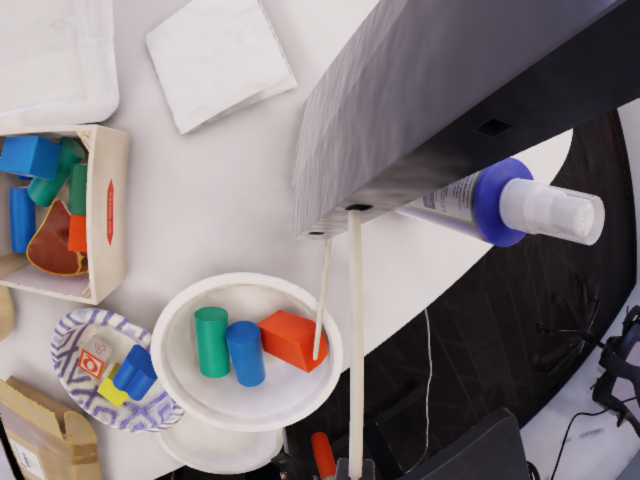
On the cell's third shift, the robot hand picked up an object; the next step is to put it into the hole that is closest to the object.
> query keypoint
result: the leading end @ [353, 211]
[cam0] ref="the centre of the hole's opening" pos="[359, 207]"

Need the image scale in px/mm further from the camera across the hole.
0.6
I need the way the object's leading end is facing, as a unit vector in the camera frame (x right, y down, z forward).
[-0.01, -0.98, 0.18]
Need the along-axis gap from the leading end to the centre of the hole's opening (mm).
1.8
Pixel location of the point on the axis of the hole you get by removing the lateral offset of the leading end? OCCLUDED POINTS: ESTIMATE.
[359, 212]
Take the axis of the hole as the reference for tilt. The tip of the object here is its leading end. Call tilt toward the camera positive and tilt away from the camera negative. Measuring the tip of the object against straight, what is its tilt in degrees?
-3°
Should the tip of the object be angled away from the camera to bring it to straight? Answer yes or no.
no
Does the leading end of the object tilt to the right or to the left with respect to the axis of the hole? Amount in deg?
1° left
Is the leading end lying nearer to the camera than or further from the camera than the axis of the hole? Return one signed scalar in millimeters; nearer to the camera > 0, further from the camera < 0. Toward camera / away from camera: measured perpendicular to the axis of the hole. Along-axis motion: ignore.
+1.9
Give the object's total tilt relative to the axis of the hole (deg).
3
